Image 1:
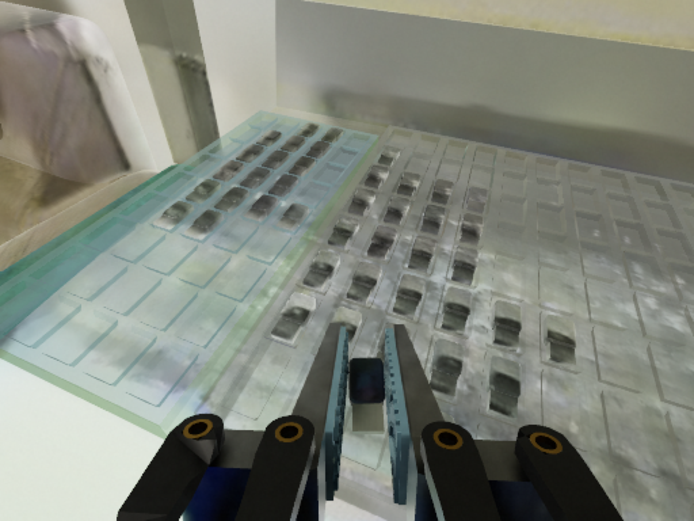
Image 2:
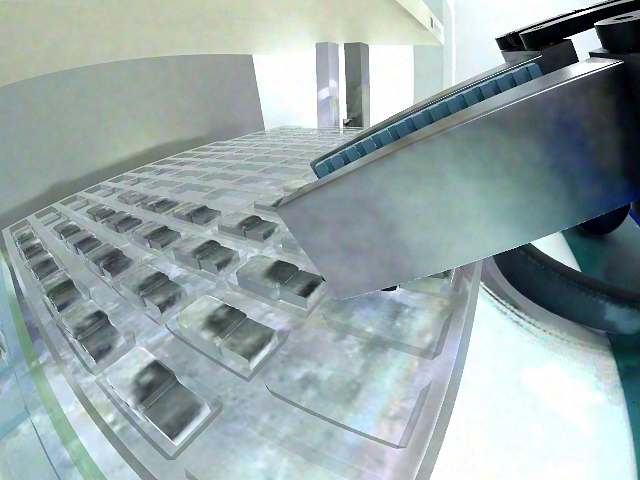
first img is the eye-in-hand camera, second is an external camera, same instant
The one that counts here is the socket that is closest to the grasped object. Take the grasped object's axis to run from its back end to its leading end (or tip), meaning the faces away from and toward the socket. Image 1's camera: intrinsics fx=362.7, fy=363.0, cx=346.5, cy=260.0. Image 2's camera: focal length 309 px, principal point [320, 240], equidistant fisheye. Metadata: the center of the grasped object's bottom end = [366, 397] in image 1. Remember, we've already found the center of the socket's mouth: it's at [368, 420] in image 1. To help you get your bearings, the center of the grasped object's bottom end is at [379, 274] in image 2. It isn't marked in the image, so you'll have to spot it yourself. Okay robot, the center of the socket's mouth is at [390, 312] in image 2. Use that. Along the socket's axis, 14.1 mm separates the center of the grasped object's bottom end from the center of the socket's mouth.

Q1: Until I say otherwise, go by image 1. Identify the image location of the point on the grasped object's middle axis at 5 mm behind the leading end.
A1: [366, 392]

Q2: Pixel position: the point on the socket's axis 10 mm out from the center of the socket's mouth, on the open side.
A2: [370, 410]

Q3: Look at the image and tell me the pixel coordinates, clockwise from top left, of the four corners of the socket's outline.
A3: [359, 378], [400, 393], [378, 471], [332, 452]

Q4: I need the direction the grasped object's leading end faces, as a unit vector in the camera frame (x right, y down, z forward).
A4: [0.04, 0.64, 0.77]

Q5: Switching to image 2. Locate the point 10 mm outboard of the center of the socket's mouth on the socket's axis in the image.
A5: [393, 284]

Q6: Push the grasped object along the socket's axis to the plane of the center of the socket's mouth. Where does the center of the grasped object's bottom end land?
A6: [376, 315]

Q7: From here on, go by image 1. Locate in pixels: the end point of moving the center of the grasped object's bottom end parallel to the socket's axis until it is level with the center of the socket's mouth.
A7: [364, 411]

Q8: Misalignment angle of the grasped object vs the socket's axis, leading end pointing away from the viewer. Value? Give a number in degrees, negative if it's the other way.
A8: 7.2

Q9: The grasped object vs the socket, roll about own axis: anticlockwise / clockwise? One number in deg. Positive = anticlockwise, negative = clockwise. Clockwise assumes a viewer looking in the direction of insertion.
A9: 20.4

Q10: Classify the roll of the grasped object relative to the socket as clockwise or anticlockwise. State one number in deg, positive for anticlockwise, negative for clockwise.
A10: 20.4

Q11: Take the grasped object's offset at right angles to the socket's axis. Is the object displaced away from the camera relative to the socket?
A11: Yes

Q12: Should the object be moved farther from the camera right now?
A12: No

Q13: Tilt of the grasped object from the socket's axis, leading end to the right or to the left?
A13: right

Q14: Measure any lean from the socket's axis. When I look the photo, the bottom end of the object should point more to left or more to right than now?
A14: left
